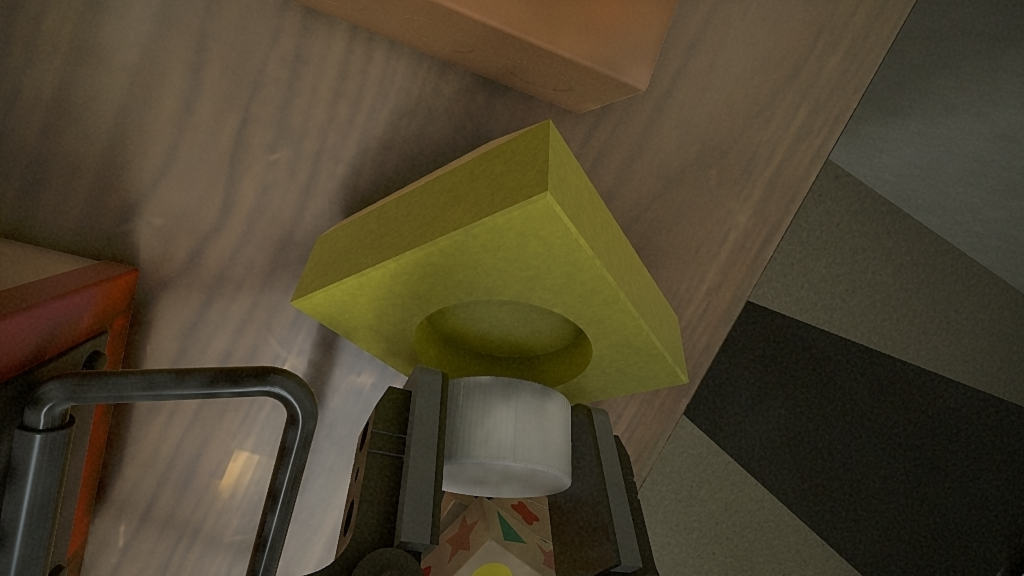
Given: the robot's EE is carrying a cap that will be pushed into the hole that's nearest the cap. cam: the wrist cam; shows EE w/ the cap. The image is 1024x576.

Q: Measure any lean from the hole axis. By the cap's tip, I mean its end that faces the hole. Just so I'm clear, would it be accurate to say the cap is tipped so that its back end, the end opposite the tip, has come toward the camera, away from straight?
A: No
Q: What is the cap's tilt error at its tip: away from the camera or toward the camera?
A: The tip is off by 4.5° toward the camera.
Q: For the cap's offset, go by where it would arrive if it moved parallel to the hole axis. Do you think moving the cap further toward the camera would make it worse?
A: No
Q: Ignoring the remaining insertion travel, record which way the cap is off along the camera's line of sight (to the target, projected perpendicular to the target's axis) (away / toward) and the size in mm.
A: Away, 13.1 mm
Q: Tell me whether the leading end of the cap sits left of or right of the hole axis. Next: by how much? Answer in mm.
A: 0.1 mm left
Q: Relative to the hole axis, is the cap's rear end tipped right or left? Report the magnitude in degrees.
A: 1.1° right
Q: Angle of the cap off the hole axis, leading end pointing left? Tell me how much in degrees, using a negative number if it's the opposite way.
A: +1.1
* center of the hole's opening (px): (502, 352)
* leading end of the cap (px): (496, 405)
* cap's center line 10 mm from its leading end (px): (494, 445)
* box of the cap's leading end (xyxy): [423, 375, 570, 427]
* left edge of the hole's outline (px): (413, 344)
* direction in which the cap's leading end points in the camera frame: [0.05, -0.84, 0.55]
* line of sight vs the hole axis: 60.0°
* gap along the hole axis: 7.5 mm
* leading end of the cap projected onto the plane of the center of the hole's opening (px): (499, 377)
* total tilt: 4.6°
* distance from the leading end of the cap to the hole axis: 13.1 mm
